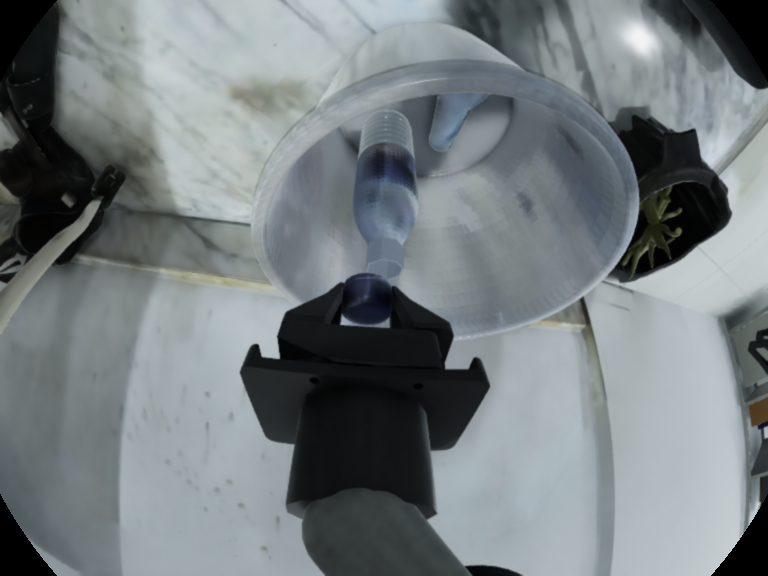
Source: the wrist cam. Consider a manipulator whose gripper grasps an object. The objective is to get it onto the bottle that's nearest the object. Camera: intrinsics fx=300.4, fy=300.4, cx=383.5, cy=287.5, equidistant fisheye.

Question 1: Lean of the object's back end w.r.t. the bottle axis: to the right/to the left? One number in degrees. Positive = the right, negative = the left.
0
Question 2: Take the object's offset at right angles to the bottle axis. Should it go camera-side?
No.
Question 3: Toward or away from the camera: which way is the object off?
Toward the camera
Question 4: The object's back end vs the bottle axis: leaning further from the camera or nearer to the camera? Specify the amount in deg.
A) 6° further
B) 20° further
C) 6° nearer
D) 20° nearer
C
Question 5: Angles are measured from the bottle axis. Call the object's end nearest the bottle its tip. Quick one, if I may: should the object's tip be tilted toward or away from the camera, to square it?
Toward
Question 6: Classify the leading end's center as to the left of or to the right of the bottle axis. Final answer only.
left
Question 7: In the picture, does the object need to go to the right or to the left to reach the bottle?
It needs to go to the right.
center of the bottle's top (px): (384, 269)
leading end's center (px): (367, 285)
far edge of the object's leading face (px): (367, 299)
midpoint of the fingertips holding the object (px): (367, 291)
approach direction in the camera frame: [0.01, -0.87, 0.50]
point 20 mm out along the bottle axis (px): (384, 292)
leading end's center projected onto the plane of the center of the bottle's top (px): (368, 263)
